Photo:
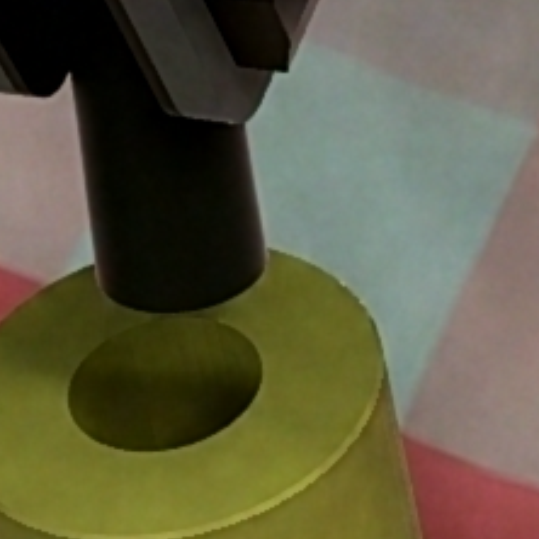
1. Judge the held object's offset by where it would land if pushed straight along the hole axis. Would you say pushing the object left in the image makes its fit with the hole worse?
No
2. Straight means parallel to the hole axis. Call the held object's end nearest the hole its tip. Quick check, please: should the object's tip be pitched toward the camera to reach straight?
No
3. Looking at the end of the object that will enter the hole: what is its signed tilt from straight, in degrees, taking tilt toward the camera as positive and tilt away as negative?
10°
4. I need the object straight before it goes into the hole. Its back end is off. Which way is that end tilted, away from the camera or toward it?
Away from the camera.
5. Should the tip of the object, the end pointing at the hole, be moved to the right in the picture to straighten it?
Yes
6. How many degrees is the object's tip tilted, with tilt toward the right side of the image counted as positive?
-5°
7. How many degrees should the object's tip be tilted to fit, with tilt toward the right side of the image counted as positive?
5°
